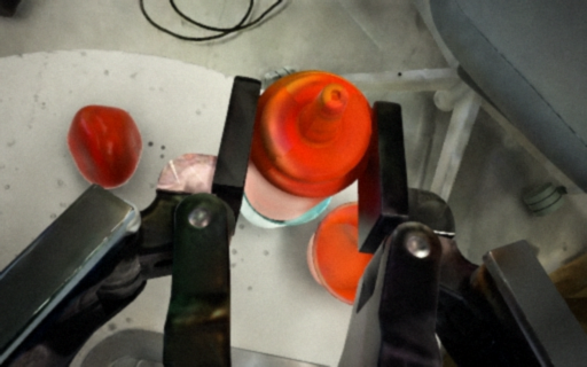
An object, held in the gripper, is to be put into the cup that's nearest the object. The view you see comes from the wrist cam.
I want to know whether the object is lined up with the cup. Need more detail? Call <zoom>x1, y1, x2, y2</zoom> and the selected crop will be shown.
<zoom>110, 0, 430, 320</zoom>
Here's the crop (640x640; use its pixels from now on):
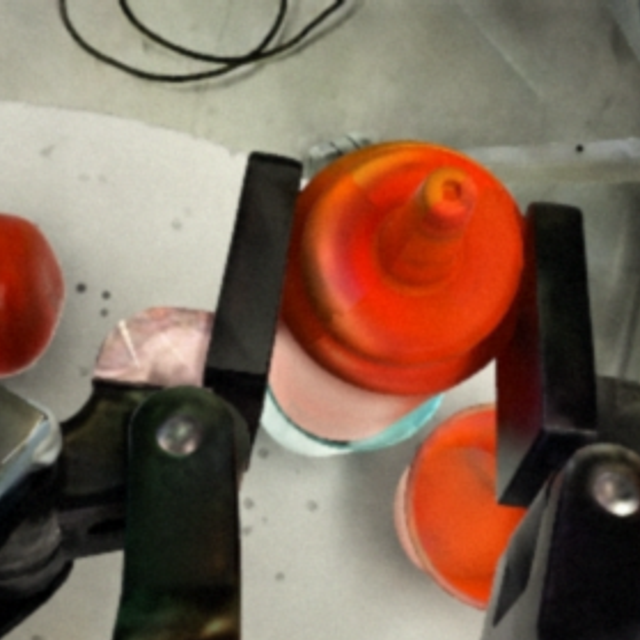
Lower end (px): (344, 364)
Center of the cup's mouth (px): (357, 356)
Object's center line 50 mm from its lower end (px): (376, 340)
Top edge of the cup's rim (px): (357, 266)
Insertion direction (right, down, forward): [-0.21, 0.20, 0.96]
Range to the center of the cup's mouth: 23.0 cm
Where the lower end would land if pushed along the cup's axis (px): (326, 382)
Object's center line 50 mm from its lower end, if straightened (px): (399, 305)
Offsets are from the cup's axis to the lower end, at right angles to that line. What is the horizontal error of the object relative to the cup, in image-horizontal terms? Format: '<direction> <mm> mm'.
left 7.6 mm
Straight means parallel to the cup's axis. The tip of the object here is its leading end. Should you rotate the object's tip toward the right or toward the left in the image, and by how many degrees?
Toward the left, 4.5°
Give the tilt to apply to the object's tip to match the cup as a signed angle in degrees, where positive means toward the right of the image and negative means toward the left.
-4.5°
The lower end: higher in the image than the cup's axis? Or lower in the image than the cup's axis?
Lower
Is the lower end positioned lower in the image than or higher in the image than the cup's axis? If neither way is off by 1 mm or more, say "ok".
Lower
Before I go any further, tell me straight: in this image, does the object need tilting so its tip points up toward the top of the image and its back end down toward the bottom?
No
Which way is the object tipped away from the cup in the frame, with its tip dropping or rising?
rising
